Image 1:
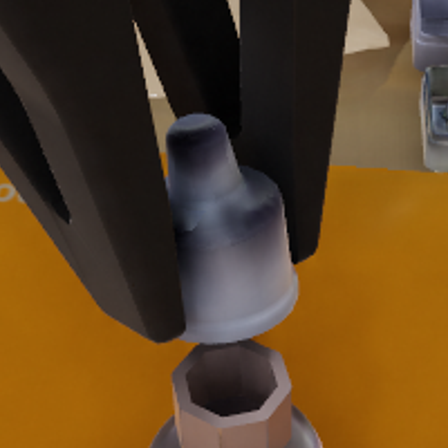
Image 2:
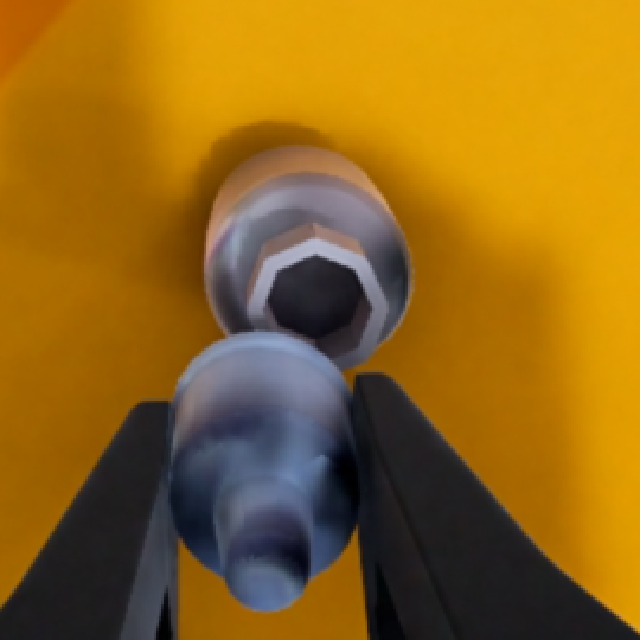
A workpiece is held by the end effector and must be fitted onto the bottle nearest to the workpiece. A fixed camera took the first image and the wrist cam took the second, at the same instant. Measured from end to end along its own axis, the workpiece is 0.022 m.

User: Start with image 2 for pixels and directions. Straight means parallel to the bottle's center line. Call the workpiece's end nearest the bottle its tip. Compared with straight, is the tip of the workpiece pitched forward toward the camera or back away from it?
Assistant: The tip is pitched forward toward the camera.

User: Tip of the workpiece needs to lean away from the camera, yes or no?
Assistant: Yes

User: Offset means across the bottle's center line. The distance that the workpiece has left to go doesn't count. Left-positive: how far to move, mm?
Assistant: -5.8 mm

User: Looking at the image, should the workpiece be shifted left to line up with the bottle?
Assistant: No

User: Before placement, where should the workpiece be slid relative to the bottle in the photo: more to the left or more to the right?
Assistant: It should be slid more to the right.

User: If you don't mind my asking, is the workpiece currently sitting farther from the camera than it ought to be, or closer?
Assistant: farther

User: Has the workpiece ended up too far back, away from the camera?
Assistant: Yes

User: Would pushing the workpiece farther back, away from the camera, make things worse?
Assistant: Yes
